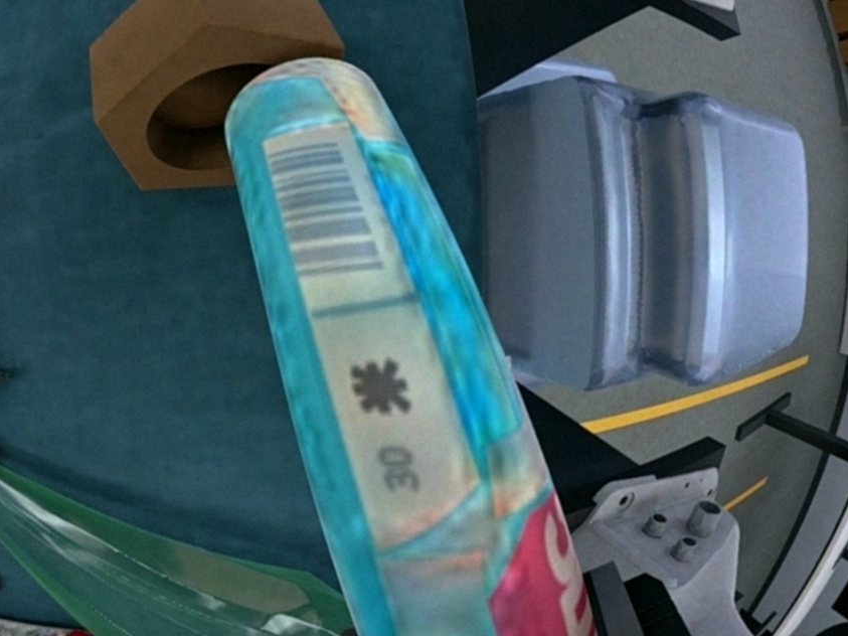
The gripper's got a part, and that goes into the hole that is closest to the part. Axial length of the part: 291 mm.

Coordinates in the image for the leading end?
[303, 116]

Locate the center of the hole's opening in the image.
[229, 123]

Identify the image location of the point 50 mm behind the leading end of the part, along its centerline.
[354, 259]

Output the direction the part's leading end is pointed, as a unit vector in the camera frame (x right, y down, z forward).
[-0.27, -0.85, 0.45]

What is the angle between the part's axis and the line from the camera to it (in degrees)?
42.6 degrees

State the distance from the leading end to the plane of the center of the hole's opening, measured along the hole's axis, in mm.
6 mm

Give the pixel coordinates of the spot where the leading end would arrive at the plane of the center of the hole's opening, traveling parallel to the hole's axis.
[296, 101]

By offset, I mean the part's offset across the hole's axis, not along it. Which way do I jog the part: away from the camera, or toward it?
toward

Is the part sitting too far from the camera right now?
Yes

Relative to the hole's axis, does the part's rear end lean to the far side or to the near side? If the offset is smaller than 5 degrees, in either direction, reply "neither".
near side

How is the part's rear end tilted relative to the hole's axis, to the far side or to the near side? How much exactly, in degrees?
near side, 12.6 degrees

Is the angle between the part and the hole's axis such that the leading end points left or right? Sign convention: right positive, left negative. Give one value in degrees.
+3.5
